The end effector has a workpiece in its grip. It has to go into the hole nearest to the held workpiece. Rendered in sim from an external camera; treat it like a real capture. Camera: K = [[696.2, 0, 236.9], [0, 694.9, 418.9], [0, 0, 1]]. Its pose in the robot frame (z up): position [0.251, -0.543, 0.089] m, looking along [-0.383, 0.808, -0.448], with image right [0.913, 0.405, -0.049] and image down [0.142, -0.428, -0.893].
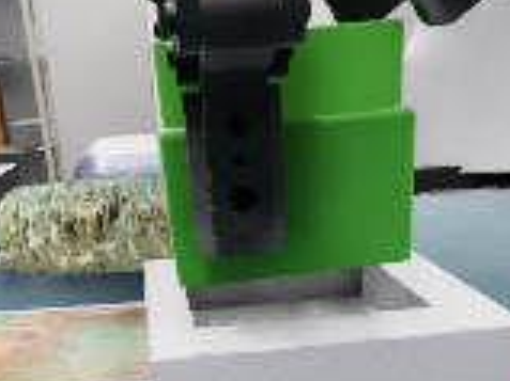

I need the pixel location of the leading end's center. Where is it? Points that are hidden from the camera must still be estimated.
(276, 245)
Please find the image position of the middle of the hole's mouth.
(291, 285)
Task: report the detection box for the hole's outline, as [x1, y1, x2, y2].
[179, 252, 434, 328]
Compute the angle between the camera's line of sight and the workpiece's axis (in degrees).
75.3°
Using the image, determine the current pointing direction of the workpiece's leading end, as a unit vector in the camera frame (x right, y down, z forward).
[0.08, 0.87, 0.48]
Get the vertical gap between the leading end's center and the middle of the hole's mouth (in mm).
12.4 mm
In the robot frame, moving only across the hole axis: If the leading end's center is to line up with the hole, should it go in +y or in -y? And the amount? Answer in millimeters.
Unclear from this view: probably between 5.0 mm -y and 5.0 mm +y. I'd look again from closer, or from another side.
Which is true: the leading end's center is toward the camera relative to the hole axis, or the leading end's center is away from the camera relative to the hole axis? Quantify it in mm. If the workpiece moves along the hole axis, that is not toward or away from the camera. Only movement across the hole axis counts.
Unclear from this view: somewhere between 11.0 mm toward and 4.0 mm away. A closer look or another angle would help.
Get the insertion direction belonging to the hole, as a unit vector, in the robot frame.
[0.00, 0.00, -1.00]
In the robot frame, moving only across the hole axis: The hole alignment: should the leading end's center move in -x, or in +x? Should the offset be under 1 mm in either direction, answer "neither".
+x
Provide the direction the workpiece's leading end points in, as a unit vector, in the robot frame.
[0.02, 0.04, -1.00]
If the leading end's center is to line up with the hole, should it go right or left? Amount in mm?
right, 4.2 mm
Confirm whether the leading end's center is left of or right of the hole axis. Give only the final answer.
left
